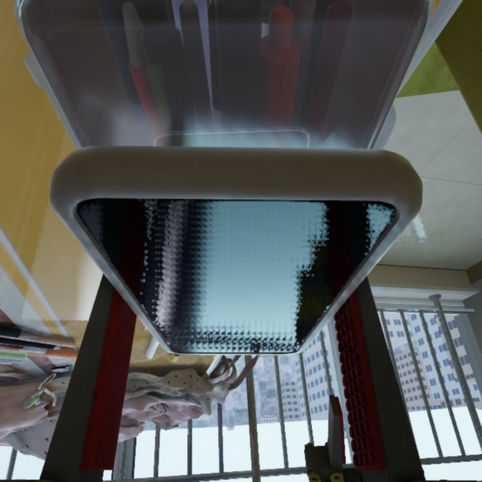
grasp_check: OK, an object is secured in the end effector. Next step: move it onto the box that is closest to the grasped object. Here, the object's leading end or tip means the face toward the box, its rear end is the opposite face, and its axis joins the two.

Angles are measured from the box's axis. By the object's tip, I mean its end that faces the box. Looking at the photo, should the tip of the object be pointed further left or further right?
It should be pointed further left.
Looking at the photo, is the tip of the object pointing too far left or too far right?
It's pointing too far right.
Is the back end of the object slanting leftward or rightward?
It slants leftward.
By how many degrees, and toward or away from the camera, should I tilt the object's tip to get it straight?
2 degrees, away from the camera.
